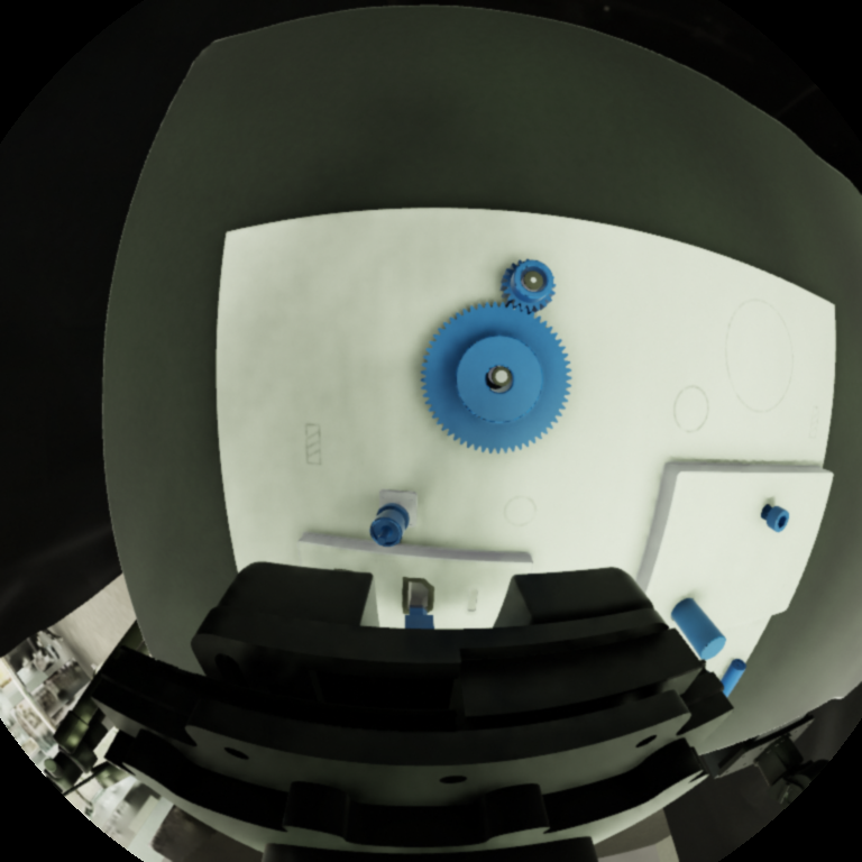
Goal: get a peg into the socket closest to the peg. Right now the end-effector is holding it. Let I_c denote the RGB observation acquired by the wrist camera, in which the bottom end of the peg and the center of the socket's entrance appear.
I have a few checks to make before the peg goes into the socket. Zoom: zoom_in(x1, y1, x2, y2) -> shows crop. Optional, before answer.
zoom_in(360, 570, 480, 690)
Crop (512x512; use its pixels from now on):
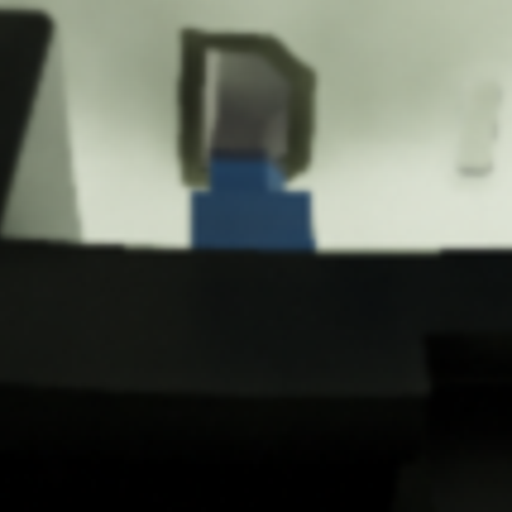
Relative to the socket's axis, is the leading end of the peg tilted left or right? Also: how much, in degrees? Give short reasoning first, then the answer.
Leading end at (246,206)
10 mm back along its center line: (247,263)
If it were straight, that would be at (234,265)
The difference has a component of 12.6 px right
At about 9.55 px/mm, that's 12.6 / 9.55 = 1.3 mm
Its back end leans asin(1.3 / 10) = 7° that way, so its leading end points left
Answer: Left, 7 degrees
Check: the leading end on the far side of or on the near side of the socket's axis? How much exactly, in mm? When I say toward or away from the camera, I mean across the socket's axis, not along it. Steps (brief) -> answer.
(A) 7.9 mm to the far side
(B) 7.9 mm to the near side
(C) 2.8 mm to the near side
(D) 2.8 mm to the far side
Leading end at (246,206), socket at (245,117)
Gap along the axis ≈ 13.0 mm
Pushed straight in, it lands at (260,138)
Its miss has a component of 18.3 px to the far side
Scale that way ≈ 6.5 px/mm
Offset = 18.3 / 6.5 = 2.8 mm
Answer: D
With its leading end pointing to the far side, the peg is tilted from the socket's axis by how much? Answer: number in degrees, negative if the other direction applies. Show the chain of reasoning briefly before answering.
Leading end at (246,206)
10 mm back along its center line: (247,263)
If it were straight, that would be at (234,265)
The difference has a component of 3.2 px to the near side
At about 6.62 px/mm, that's 3.2 / 6.62 = 0.5 mm
Its back end leans asin(0.5 / 10) = 3° that way, so its leading end points to the far side
Answer: 3
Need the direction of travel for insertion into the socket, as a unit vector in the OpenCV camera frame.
[0.10, -0.18, 0.98]
